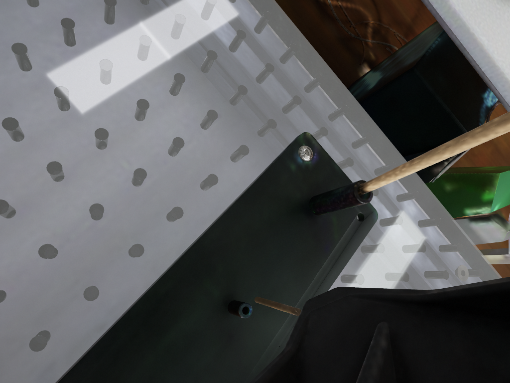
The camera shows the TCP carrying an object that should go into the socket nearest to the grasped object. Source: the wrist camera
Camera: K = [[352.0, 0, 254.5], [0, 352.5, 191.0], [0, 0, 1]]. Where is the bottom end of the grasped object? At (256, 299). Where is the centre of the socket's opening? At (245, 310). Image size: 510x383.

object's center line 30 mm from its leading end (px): (295, 311)
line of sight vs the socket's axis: 23°
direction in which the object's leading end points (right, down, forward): [-0.40, 0.15, 0.90]
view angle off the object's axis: 25°
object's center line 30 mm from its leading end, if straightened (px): (294, 306)
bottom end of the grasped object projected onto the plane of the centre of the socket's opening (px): (242, 296)
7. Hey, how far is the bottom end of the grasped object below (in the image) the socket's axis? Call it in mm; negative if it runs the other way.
-5
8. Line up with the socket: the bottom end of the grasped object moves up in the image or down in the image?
down
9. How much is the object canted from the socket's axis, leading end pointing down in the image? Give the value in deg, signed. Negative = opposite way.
-3
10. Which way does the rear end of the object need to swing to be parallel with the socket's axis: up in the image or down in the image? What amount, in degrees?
up, 3°
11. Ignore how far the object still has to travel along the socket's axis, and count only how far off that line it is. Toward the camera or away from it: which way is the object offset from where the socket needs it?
Toward
